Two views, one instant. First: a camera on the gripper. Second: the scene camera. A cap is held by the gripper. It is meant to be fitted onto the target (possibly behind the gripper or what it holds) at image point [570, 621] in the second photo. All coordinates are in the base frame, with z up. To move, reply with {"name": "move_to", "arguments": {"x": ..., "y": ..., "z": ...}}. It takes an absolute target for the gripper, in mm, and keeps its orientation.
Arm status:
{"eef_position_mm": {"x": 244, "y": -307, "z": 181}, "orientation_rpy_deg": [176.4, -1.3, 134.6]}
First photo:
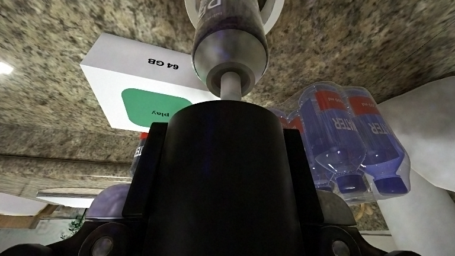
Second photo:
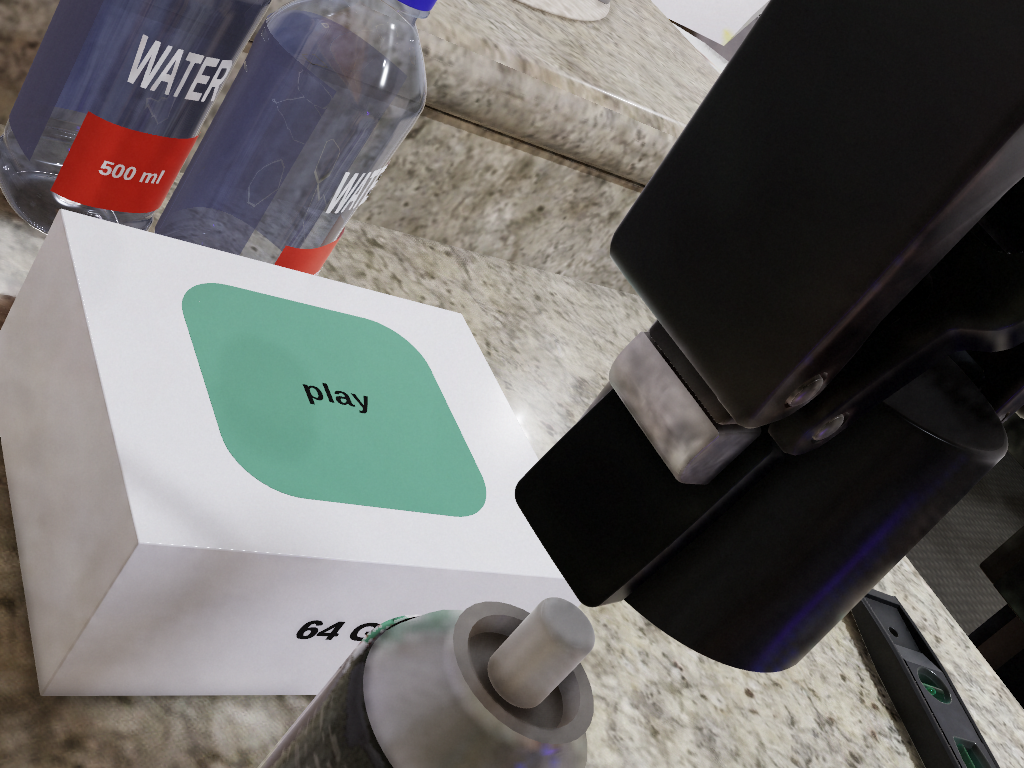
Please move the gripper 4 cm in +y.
{"name": "move_to", "arguments": {"x": 244, "y": -267, "z": 181}}
